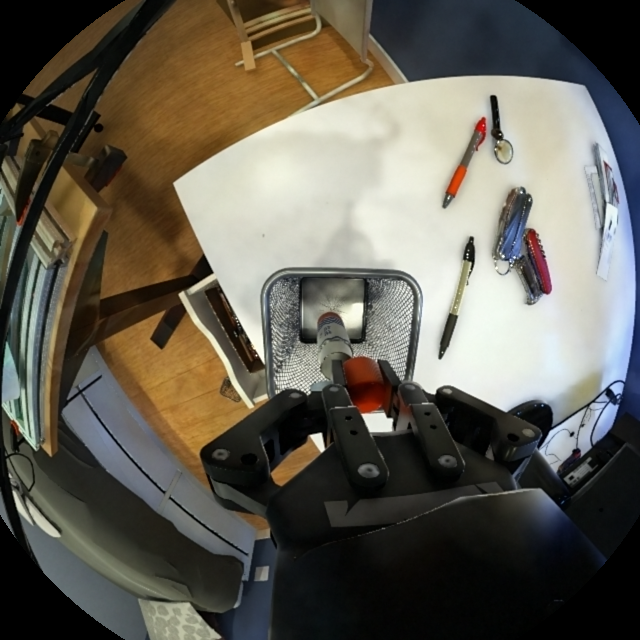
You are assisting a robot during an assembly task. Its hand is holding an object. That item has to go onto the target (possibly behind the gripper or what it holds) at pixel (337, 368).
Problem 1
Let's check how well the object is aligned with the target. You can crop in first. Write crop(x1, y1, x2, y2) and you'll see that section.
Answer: crop(300, 310, 420, 430)
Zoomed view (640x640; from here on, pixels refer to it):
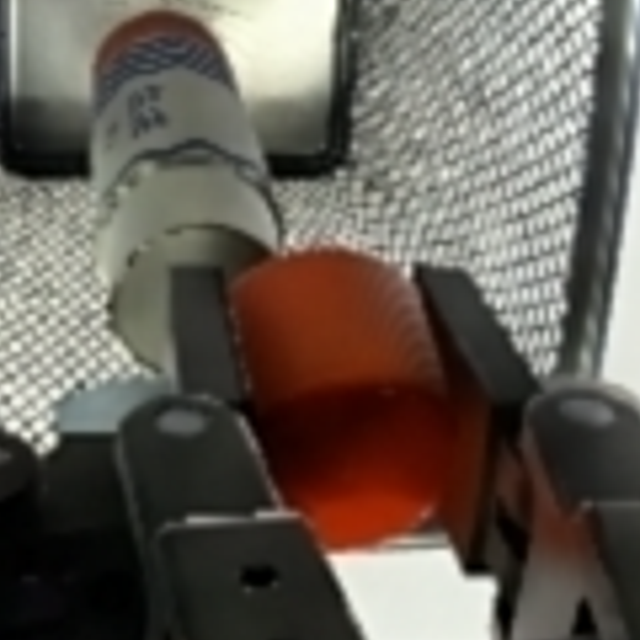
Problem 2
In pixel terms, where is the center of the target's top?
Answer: [201, 309]
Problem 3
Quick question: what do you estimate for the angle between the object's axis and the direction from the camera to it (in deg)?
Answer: 39 degrees
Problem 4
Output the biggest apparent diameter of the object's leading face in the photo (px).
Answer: 223 px
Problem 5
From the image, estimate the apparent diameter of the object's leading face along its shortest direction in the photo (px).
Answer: 172 px
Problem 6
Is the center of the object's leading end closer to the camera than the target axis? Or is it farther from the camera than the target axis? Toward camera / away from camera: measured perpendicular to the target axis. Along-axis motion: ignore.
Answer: Farther
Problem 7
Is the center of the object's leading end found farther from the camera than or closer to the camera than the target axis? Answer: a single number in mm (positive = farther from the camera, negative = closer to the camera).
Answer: 4.0
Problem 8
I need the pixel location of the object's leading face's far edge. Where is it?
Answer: [335, 417]
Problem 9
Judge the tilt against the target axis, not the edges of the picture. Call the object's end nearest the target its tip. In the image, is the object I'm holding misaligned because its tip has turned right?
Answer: Yes
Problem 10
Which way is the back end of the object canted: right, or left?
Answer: It's canted left.
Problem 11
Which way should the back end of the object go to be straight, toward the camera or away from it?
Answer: Toward the camera, by 10°.
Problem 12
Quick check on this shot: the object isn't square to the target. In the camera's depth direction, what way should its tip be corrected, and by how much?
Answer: Away from the camera, 10°
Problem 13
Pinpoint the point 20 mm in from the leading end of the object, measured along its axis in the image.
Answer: [341, 447]
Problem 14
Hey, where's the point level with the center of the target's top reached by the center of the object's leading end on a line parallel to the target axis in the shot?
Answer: [309, 311]
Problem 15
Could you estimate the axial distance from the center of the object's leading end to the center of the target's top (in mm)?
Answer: 7.0 mm
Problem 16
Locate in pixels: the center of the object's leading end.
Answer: [317, 337]
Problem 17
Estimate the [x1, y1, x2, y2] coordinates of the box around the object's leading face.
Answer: [206, 245, 425, 421]
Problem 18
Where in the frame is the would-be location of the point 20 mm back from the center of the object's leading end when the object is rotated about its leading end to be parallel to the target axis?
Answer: [344, 422]
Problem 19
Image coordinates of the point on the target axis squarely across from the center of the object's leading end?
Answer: [206, 335]
